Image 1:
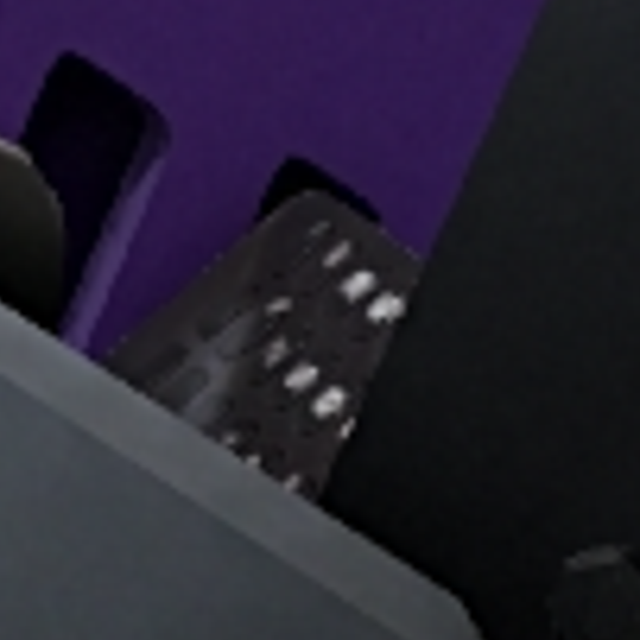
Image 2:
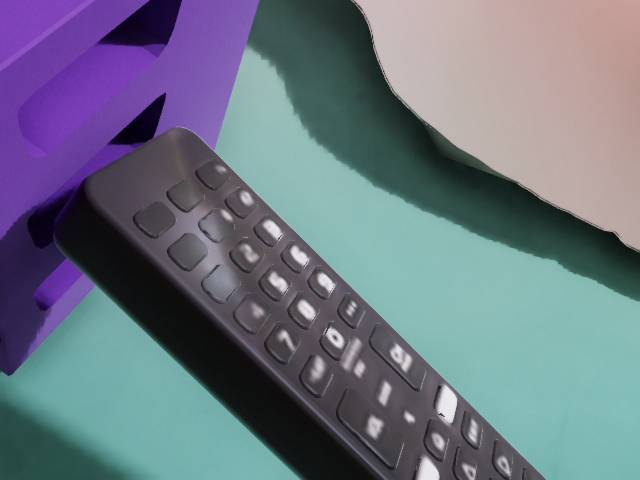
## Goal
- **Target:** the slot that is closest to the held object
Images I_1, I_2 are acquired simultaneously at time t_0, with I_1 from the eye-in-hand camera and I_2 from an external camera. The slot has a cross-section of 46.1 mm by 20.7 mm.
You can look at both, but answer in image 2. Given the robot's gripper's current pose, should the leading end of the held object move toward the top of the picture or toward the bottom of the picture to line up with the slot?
Down
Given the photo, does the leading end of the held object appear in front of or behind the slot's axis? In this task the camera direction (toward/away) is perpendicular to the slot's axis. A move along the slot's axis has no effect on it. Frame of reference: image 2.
In front
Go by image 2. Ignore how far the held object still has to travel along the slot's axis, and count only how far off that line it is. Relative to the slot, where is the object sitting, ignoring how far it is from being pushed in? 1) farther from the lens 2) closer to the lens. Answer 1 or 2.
2
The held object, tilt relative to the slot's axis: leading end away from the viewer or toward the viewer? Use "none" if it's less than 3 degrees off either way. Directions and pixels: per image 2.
Toward
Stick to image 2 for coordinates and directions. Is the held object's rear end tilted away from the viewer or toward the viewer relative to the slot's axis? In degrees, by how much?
Away, 8 degrees
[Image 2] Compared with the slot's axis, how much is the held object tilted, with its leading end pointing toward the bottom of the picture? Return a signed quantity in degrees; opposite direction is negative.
-9
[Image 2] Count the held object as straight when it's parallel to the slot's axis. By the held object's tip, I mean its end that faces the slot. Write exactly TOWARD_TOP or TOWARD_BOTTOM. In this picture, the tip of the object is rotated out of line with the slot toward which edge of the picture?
TOWARD_TOP
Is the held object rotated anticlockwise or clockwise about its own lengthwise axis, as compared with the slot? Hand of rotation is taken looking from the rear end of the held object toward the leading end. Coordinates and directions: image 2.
Clockwise
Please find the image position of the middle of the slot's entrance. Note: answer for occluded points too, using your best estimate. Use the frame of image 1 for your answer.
[282, 316]
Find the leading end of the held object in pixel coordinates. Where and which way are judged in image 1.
[224, 319]
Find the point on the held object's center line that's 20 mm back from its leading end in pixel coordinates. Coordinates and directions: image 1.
[275, 367]
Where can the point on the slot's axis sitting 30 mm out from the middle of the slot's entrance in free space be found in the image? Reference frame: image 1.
[337, 360]
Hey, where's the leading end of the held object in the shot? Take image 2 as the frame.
[113, 172]
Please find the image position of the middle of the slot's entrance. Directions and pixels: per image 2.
[100, 173]
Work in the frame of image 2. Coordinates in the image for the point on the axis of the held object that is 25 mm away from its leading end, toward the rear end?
[197, 254]
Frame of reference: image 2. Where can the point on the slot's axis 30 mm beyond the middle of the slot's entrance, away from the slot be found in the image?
[206, 249]
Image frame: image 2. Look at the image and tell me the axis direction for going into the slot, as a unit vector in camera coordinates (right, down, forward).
[-0.82, -0.58, 0.04]
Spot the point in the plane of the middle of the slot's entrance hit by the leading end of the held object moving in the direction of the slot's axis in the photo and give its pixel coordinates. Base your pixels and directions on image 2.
[92, 158]
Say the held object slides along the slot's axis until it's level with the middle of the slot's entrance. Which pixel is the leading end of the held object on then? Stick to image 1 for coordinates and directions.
[215, 311]
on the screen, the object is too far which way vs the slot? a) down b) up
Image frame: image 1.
b
